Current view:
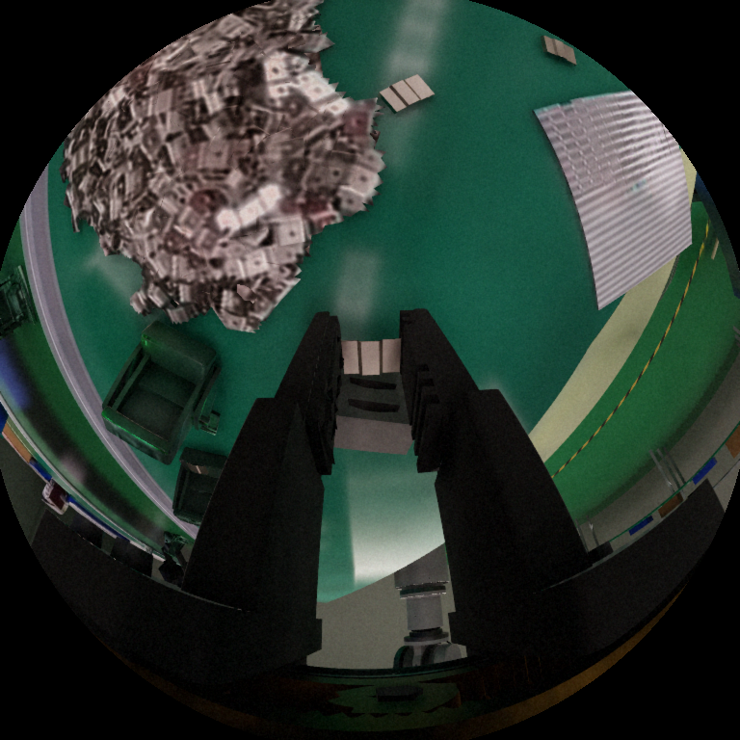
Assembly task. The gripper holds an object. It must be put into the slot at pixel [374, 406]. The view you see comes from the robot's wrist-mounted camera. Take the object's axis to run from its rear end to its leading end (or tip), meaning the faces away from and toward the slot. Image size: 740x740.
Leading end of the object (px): (373, 371)
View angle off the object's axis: 56°
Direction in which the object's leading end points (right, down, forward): [0.03, 0.83, 0.55]
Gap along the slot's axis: 19.5 mm
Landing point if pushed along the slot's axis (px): (360, 418)
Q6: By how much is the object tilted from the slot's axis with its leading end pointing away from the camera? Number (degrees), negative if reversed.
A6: -1
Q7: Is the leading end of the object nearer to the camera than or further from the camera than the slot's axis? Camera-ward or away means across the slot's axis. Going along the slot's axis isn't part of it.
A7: Nearer
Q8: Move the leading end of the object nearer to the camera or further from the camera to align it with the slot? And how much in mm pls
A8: Further, 7.0 mm
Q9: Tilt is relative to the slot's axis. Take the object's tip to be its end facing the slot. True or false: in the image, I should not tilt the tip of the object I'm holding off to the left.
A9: False
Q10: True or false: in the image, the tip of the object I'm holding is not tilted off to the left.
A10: True
